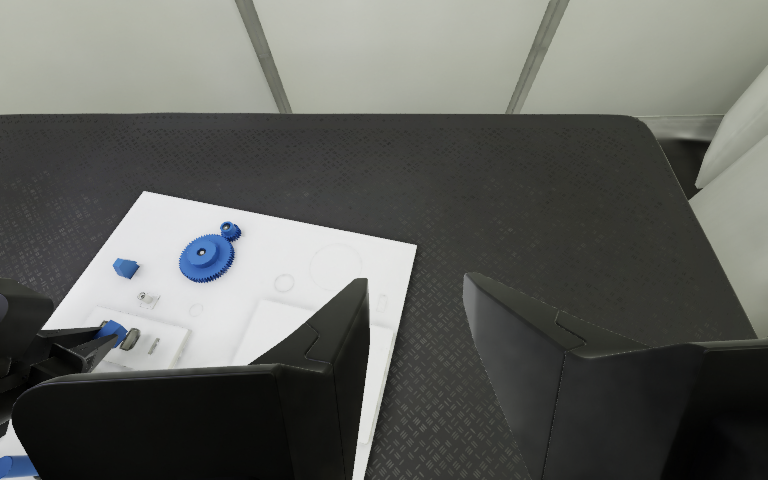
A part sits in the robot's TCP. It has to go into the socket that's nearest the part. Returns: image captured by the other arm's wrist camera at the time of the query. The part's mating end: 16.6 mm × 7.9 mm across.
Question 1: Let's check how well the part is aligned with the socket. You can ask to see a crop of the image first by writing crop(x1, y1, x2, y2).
crop(70, 310, 170, 410)
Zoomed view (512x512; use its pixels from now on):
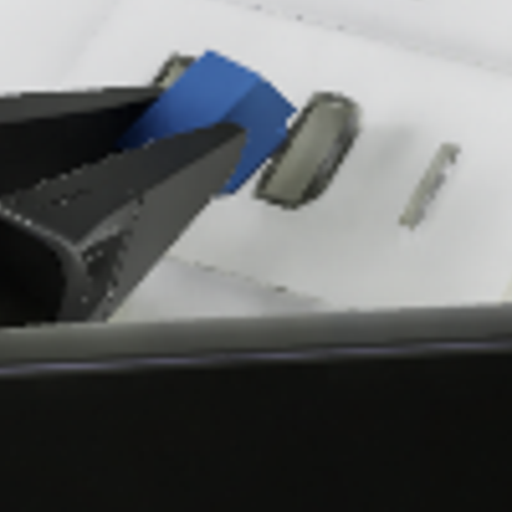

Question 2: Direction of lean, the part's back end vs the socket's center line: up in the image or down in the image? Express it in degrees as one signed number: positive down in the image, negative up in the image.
-9

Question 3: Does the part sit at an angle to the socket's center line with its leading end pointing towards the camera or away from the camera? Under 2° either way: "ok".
away

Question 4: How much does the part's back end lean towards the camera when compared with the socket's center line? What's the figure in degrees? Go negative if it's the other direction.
11

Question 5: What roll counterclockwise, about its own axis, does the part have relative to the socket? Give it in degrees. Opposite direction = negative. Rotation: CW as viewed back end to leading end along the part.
-9

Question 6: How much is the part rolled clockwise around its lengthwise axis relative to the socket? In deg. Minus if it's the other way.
9

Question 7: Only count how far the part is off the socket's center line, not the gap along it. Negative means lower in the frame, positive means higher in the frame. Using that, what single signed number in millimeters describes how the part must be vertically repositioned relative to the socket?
+5.5 mm

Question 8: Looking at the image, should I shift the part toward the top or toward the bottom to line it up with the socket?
Shift it toward the top of the image.

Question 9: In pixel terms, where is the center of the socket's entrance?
(312, 150)

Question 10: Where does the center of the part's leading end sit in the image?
(245, 157)

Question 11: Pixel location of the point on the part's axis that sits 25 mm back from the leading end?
(190, 111)

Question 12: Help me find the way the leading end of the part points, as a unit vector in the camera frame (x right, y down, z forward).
[-0.20, 0.57, 0.79]

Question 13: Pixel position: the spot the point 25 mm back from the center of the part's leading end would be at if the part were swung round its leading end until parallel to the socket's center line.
(153, 122)

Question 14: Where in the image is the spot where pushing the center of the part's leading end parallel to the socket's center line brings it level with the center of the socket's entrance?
(297, 177)
